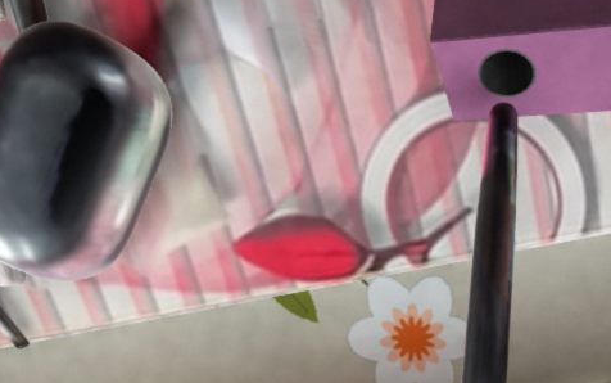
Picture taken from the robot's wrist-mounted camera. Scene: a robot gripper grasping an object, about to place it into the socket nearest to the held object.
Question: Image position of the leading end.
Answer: [503, 110]
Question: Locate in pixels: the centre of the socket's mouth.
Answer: [506, 74]
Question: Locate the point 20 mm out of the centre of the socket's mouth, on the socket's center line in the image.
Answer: [503, 141]
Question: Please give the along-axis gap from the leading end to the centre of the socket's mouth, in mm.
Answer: 8.3
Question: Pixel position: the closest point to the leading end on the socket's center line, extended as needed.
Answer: [505, 101]
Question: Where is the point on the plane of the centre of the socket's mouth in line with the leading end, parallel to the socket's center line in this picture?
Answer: [505, 84]
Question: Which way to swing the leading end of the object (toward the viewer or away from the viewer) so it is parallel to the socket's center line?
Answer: Toward
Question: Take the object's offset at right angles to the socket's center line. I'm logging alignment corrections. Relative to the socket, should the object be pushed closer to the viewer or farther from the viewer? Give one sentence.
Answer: It should be pushed closer to the viewer.
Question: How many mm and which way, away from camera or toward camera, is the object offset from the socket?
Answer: 3.0 mm away from the camera.
